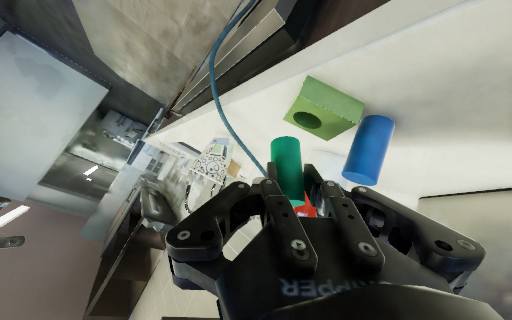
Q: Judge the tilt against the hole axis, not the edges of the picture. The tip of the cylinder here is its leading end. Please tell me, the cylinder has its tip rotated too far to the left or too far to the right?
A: Too far to the left.
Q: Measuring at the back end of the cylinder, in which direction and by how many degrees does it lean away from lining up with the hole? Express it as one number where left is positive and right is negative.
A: -23.9°
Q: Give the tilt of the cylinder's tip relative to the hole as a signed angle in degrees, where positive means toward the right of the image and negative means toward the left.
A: -23.9°
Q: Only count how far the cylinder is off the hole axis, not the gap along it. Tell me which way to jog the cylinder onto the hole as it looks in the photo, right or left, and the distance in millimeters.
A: Right, 10.9 millimeters
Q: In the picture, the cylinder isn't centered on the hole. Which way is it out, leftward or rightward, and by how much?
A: Leftward, 10.9 mm
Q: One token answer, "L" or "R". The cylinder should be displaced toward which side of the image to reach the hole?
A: R
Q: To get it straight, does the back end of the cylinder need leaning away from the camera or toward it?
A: Away from the camera
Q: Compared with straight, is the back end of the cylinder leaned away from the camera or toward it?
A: Toward the camera
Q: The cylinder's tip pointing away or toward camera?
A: away
